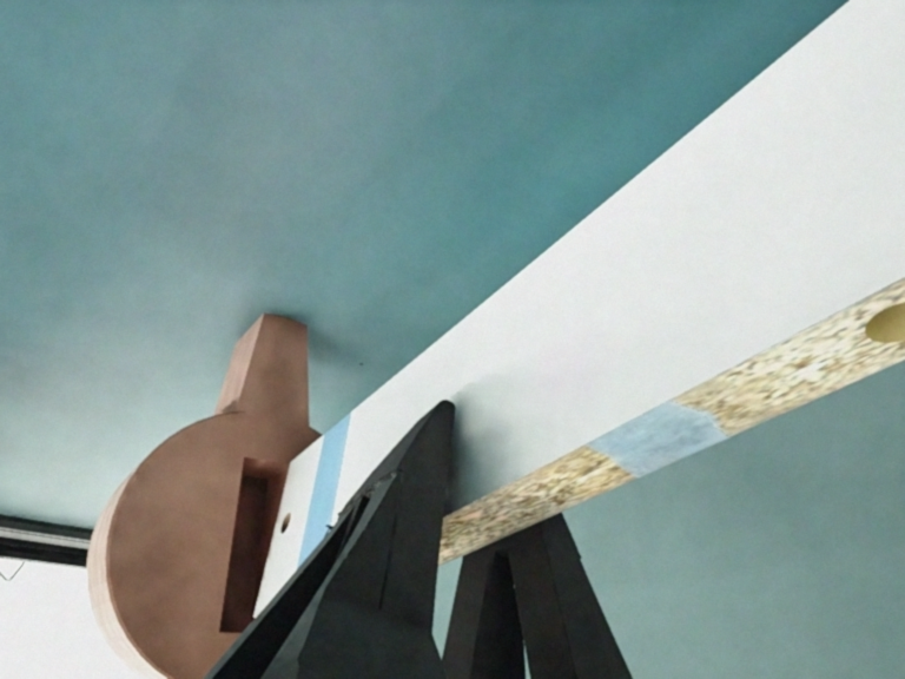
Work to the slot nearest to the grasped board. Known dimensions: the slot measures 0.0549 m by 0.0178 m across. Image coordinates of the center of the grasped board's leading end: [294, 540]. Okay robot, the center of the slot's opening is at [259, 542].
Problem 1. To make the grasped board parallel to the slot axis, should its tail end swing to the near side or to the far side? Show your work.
If it were straight, the grasped board would be seen about 24° from end-on
It's seen about 30° from end-on
Its tail end leans 30 - 24 = 6° to the far side, so its leading end points to the near side
So: Near side
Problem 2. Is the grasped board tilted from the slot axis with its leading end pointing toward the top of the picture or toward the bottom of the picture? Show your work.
Leading end at [294, 540]
50 mm back along its center line: [372, 489]
If it were straight, that would be at [367, 513]
The difference has a component of 20.0 px toward the top of the picture
At about 3.62 px/mm, that's 20.0 / 3.62 = 5.5 mm
Its tail end leans asin(5.5 / 50) = 6° that way, so its leading end points toward the bottom of the picture
So: Down
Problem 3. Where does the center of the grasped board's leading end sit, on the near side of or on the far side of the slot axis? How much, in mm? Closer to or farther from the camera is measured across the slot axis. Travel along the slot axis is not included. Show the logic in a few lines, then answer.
Leading end at [294, 540], slot at [259, 542]
Gap along the axis ≈ 5.2 mm
Pushed straight in, it lands at [288, 542]
Its miss has a component of 28.1 px to the far side
Scale that way ≈ 2.93 px/mm
Offset = 28.1 / 2.93 = 9.6 mm
So: Far side, 9.6 mm
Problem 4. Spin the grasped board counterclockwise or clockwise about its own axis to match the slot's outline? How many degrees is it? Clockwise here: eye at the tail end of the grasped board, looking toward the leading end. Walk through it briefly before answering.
Across its leading end, its midline runs from [273, 533] to [315, 546]
Matched to the slot, that would run from [272, 537] to [315, 542]
So it's rolled about 10° clockwise
So: Counterclockwise, 10°
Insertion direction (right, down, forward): [-0.58, 0.37, 0.73]
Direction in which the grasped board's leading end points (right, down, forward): [-0.60, 0.48, 0.64]
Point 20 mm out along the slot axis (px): [282, 532]
